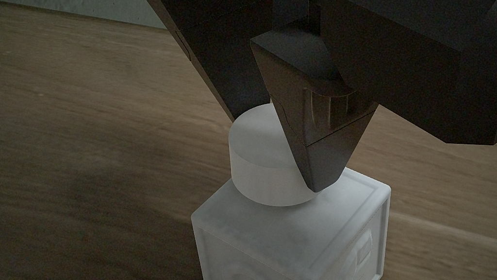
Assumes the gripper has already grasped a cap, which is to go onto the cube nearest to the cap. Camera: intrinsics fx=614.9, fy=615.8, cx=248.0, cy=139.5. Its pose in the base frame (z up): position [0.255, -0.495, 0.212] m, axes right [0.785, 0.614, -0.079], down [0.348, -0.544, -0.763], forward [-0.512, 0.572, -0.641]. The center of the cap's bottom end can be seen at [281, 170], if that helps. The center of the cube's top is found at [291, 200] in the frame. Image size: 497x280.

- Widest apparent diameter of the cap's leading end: 100 px
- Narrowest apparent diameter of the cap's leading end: 68 px
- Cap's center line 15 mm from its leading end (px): [280, 139]
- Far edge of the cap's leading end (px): [279, 138]
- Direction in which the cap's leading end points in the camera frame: [0.05, 0.76, 0.64]
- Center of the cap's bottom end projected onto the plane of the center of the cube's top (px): [281, 181]
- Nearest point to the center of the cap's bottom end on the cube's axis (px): [290, 189]
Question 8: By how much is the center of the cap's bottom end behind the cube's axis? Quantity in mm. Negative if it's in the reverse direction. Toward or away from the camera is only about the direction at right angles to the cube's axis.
10.2
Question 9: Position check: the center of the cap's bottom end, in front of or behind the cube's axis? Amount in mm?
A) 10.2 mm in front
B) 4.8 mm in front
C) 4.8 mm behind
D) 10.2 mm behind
D
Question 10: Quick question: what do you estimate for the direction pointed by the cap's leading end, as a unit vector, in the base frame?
[-0.02, -0.01, -1.00]
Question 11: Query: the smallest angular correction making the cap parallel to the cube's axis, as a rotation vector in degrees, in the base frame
[1, -1, 0]
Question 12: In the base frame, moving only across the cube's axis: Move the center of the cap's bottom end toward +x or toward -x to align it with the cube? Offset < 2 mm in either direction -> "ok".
+x
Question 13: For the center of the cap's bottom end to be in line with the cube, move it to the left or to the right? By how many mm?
Right, 3.1 mm
